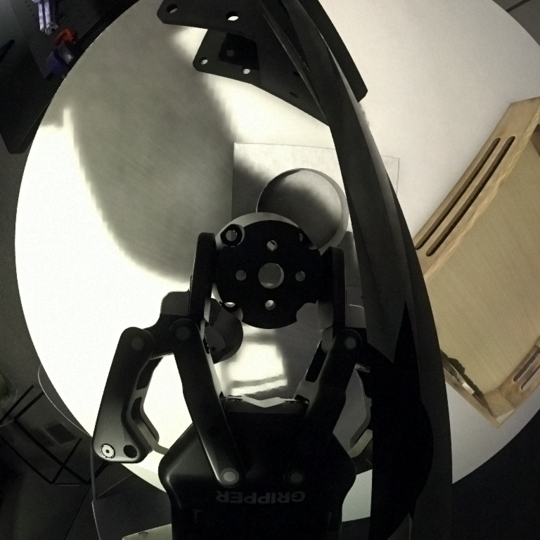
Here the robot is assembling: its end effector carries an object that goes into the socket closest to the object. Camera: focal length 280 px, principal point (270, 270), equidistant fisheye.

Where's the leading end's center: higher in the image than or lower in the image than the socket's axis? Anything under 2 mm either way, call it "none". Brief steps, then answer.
Leading end at (262, 268), socket at (303, 215)
Gap along the axis ≈ 37.3 mm
Pushed straight in, it lands at (264, 252)
Its miss has a component of 37.6 px down in the image
Scale that way ≈ 1.45 px/mm
Offset = 37.6 / 1.45 = 25.9 mm
So: lower
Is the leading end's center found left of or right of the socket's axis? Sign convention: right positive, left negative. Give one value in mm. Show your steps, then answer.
Leading end at (262, 268), socket at (303, 215)
Gap along the axis ≈ 37.3 mm
Pushed straight in, it lands at (264, 252)
Its miss has a component of 38.8 px left
Scale that way ≈ 1.48 px/mm
Offset = 38.8 / 1.48 = 26.2 mm
So: -26.2
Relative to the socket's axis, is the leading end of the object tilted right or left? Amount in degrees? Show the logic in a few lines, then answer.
Leading end at (262, 268)
30 mm back along its center line: (269, 274)
If it were straight, that would be at (260, 287)
The difference has a component of 9.1 px right
At about 2.2 px/mm, that's 9.1 / 2.2 = 4.1 mm
Its back end leans asin(4.1 / 30) = 8° that way, so its leading end points left
So: left, 8 deg
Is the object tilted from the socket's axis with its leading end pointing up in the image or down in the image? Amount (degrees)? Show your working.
Leading end at (262, 268)
30 mm back along its center line: (269, 274)
If it were straight, that would be at (260, 287)
The difference has a component of 12.5 px up in the image
At about 2.07 px/mm, that's 12.5 / 2.07 = 6.0 mm
Its back end leans asin(6.0 / 30) = 12° that way, so its leading end points down in the image
So: down, 12 deg
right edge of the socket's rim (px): (349, 216)
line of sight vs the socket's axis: 9 deg
